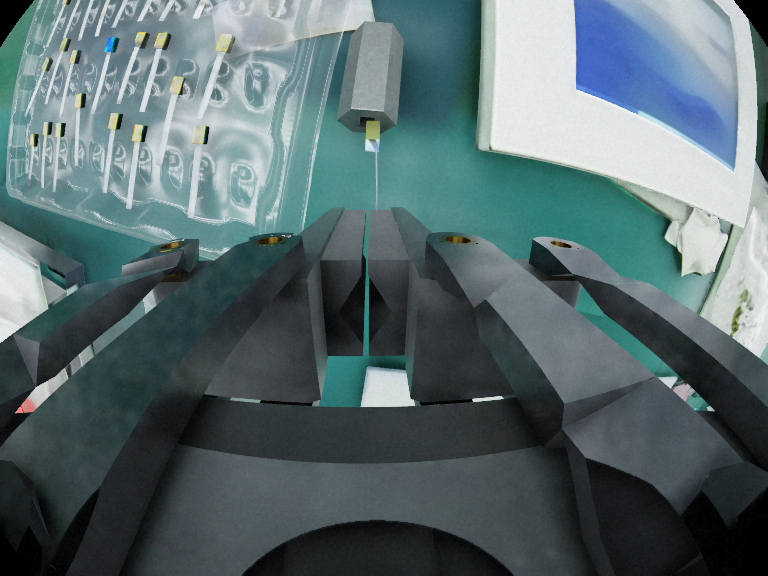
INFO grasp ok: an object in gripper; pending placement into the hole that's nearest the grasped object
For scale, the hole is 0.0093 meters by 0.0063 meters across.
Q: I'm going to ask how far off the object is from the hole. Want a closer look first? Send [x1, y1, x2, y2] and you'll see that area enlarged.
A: [320, 110, 420, 210]
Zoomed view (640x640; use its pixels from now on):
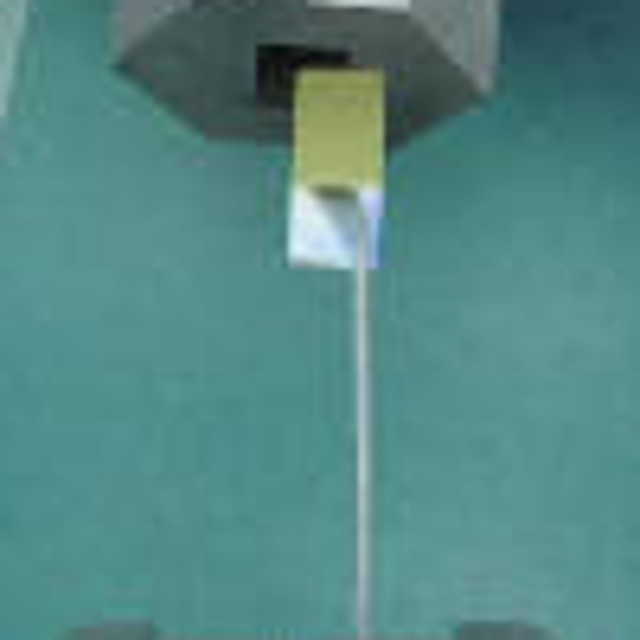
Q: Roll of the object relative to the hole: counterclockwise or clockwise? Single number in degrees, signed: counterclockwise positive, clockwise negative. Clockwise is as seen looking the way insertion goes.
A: +1.2
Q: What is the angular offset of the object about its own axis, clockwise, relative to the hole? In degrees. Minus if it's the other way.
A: -1.2
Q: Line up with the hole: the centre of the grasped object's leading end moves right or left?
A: left
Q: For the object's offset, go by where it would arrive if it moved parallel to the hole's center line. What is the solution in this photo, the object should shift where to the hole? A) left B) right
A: A
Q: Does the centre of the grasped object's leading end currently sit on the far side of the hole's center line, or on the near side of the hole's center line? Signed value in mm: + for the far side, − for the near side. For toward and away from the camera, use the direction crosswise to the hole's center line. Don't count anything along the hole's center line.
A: +1
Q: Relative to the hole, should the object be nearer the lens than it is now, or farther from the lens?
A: Nearer
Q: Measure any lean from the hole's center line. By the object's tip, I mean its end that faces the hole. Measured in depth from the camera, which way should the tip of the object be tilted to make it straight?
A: Toward the camera
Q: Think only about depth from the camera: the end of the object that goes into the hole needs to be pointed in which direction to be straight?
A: Toward the camera
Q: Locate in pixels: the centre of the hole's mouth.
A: (299, 79)
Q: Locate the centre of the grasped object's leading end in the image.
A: (338, 109)
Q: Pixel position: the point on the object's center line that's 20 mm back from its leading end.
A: (332, 331)
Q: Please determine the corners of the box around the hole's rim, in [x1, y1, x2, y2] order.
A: [250, 42, 350, 113]
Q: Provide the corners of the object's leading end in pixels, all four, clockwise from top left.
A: (298, 62), (384, 64), (377, 155), (295, 152)
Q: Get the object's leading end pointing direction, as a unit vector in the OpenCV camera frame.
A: [0.00, -0.96, 0.30]
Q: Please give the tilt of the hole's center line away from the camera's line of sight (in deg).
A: 62.4
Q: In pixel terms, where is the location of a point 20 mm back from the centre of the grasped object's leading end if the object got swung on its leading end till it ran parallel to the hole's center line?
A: (310, 384)
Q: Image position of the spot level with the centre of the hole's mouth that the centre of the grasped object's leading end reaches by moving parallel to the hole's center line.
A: (340, 92)
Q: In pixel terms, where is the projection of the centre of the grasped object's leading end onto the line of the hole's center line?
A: (297, 95)
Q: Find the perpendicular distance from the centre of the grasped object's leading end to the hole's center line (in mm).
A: 3
